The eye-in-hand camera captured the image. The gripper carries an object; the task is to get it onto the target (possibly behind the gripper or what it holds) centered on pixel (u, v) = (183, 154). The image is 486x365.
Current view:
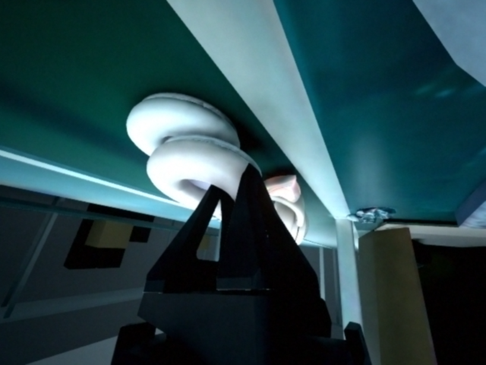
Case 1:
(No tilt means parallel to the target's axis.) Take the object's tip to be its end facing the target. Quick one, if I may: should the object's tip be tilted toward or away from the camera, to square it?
Toward
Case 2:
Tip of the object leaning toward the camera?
No
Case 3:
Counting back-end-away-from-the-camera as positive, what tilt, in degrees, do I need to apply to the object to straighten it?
7.1 degrees
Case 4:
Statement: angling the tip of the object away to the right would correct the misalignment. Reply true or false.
false
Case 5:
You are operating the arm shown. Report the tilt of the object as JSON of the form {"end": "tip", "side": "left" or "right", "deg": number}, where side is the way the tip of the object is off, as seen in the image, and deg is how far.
{"end": "tip", "side": "right", "deg": 7.5}
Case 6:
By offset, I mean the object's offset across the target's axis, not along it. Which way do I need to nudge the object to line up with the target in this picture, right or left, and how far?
Left, 27.2 mm
